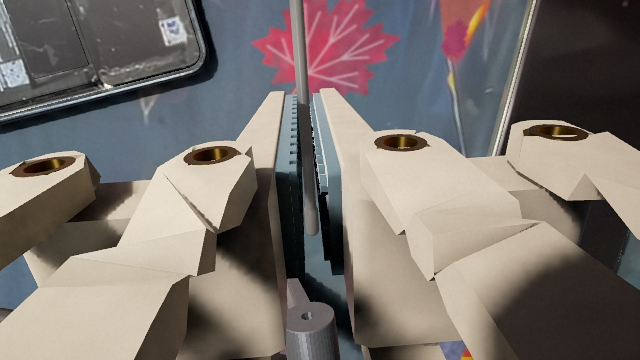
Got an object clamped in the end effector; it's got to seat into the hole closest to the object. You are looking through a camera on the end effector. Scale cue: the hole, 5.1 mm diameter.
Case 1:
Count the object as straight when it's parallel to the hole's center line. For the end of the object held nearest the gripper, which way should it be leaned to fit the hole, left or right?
left
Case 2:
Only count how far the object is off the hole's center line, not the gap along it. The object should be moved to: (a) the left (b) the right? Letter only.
a
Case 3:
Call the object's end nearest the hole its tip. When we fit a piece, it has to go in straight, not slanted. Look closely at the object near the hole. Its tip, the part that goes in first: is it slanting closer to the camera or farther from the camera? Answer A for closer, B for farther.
B
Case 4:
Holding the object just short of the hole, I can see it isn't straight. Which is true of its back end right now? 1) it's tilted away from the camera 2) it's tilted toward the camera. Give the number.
2
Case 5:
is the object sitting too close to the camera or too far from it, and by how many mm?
too close to the camera, 10.4 mm
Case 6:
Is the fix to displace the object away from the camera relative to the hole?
Yes
